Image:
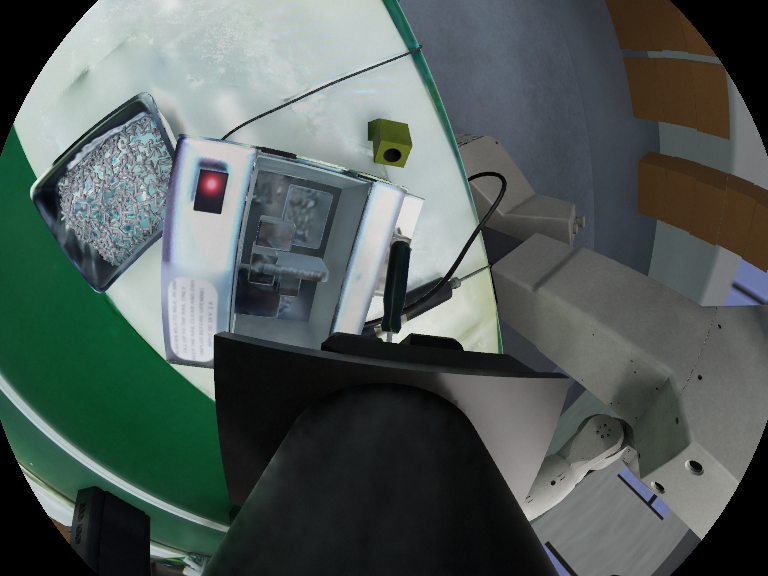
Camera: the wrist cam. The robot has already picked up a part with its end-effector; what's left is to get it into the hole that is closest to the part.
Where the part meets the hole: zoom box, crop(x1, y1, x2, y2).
crop(290, 110, 500, 320)
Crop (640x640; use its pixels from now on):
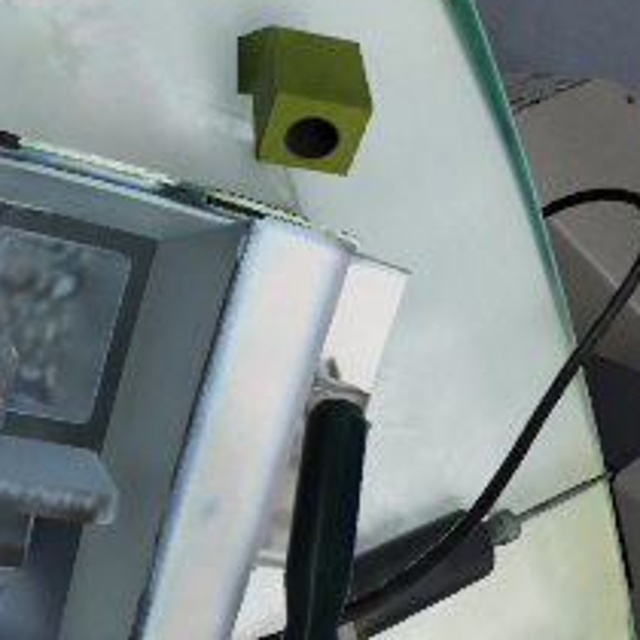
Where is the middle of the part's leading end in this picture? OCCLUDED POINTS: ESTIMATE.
[338, 404]
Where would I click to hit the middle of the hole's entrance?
[312, 138]
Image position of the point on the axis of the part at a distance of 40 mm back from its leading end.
[317, 582]
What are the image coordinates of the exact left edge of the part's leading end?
[311, 402]
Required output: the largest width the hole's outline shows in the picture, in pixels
52 px
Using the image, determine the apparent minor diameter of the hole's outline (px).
39 px
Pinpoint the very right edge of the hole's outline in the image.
[338, 136]
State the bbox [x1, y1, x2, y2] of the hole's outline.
[286, 118, 337, 157]
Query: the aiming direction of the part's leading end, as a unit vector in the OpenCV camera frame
[0.13, -0.95, 0.29]
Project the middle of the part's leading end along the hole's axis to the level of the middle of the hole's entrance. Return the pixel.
[311, 147]
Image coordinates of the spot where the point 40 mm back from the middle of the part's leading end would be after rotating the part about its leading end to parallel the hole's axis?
[353, 574]
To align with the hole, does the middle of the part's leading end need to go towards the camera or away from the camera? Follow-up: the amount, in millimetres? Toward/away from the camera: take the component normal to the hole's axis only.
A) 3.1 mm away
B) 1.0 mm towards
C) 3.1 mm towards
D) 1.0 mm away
C
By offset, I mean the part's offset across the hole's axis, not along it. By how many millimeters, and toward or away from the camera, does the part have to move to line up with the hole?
3.1 mm toward the camera.
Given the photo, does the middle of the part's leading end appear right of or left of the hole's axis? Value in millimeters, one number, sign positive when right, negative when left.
-0.5
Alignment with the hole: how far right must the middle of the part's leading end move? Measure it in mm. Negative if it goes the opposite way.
0.5
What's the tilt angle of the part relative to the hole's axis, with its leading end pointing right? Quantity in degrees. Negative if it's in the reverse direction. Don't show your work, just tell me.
11
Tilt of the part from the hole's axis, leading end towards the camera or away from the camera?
towards
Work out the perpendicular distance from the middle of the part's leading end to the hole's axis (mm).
3.1 mm
